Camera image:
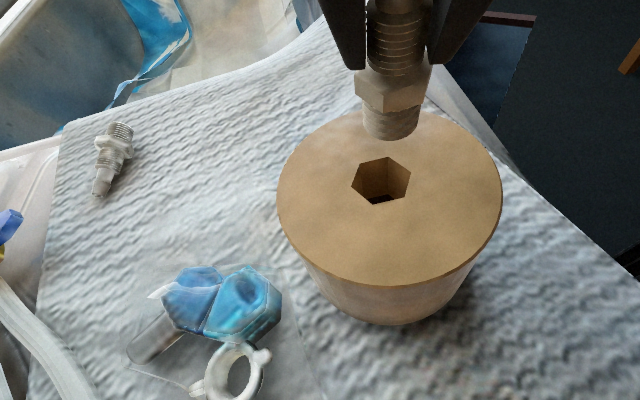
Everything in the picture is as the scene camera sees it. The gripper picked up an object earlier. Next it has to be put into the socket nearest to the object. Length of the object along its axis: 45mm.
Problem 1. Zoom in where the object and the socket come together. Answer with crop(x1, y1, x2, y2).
crop(290, 0, 570, 280)
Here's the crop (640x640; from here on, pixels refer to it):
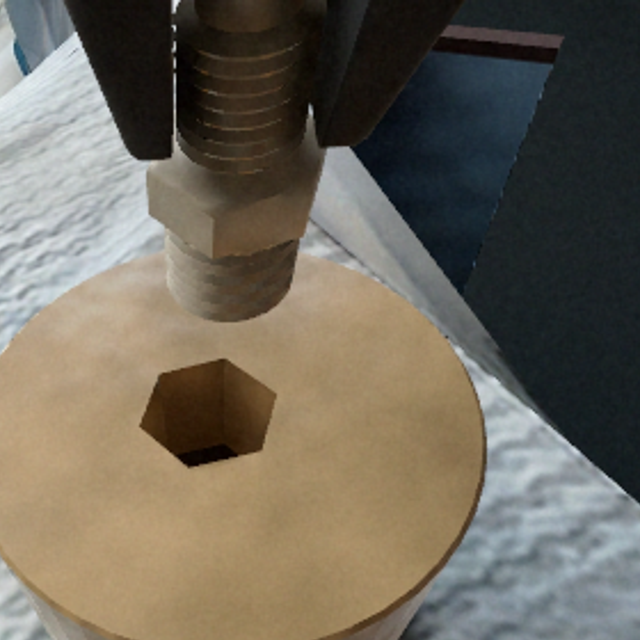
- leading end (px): [228, 276]
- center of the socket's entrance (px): [207, 410]
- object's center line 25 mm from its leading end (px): [245, 56]
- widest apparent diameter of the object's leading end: 126 px
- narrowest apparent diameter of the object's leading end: 95 px
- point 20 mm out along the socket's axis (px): [204, 292]
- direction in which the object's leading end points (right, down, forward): [0.15, 0.45, 0.88]
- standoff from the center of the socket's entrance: 17 mm
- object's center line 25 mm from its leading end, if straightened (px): [231, 37]
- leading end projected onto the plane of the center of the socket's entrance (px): [227, 376]

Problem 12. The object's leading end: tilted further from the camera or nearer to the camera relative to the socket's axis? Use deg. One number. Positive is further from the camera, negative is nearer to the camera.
6

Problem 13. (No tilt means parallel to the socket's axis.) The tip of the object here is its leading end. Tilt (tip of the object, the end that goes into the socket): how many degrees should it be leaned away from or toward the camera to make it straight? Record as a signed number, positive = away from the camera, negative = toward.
-6°

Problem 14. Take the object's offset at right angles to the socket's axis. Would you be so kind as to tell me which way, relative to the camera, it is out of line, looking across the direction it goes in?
Away from the camera

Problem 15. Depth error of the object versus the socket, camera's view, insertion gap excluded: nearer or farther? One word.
farther

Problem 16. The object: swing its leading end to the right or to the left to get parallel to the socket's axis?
right

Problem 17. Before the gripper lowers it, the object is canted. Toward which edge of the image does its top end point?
Right
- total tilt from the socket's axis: 7°
